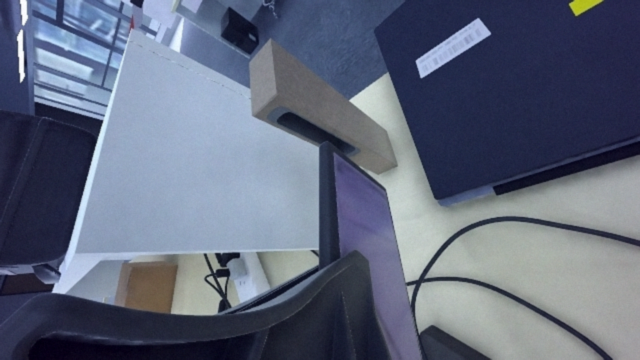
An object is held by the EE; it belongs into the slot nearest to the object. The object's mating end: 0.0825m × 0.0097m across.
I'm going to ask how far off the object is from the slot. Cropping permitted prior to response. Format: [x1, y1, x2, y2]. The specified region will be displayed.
[190, 40, 450, 300]
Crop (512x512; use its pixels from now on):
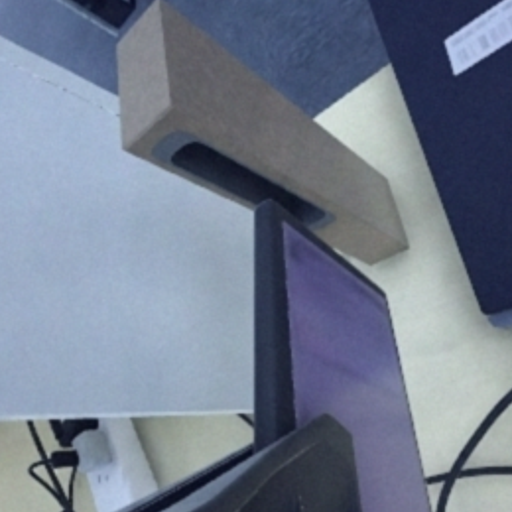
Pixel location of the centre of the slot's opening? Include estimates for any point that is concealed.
[259, 191]
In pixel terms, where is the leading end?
[326, 252]
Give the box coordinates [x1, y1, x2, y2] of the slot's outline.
[175, 142, 324, 225]
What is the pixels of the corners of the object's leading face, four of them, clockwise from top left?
[253, 205], [269, 194], [385, 289], [369, 296]
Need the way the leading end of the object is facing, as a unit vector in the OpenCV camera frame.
[-0.01, -0.80, 0.60]
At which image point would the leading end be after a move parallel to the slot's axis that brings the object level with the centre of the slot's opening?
[311, 190]
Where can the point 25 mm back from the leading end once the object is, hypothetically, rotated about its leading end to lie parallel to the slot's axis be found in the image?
[340, 308]
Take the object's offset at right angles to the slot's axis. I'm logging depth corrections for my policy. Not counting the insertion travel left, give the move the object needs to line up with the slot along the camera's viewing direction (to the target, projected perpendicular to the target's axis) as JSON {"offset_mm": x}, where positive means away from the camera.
{"offset_mm": -8.5}
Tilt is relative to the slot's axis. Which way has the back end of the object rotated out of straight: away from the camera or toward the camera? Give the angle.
Toward the camera, 15°
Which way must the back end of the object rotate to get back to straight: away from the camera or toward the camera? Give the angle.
Away from the camera, 15°
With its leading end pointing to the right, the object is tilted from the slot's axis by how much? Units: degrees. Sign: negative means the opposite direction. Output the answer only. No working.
6
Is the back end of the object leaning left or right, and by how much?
Left, 6°
